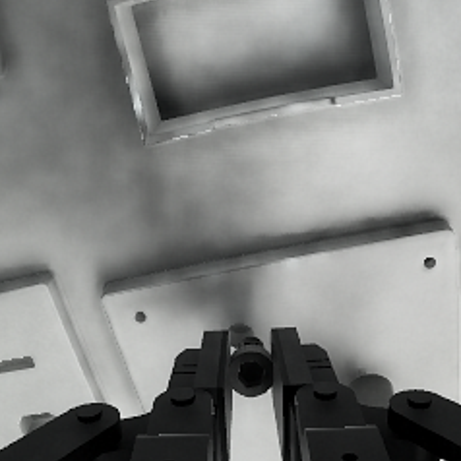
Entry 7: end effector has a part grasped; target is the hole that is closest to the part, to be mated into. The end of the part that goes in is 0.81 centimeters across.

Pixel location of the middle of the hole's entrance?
(240, 336)

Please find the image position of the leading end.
(251, 349)

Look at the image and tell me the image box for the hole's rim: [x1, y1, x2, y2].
[225, 324, 254, 348]

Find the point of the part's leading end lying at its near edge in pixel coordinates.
(251, 336)

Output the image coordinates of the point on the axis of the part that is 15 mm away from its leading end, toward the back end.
(251, 361)

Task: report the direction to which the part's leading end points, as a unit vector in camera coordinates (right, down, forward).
[0.02, -0.17, 0.98]

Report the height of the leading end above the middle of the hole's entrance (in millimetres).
4.0 mm

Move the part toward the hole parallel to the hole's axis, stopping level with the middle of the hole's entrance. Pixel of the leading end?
(251, 342)

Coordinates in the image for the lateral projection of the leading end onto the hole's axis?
(239, 343)

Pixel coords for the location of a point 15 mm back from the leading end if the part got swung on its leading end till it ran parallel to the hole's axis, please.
(251, 377)

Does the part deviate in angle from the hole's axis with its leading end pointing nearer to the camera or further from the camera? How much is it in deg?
further, 19.6 degrees

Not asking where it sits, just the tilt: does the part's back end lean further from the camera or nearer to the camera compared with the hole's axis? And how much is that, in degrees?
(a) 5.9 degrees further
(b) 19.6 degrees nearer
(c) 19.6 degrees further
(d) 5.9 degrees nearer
b

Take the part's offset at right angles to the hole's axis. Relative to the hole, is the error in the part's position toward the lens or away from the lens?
Away from the lens

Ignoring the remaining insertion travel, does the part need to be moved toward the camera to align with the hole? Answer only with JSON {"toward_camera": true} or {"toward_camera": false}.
{"toward_camera": true}

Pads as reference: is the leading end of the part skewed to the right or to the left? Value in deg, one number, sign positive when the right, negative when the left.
1.0

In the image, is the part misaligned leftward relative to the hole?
No

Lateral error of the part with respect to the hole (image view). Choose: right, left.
Right

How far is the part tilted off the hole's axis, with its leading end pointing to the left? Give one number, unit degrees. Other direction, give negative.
-0.2
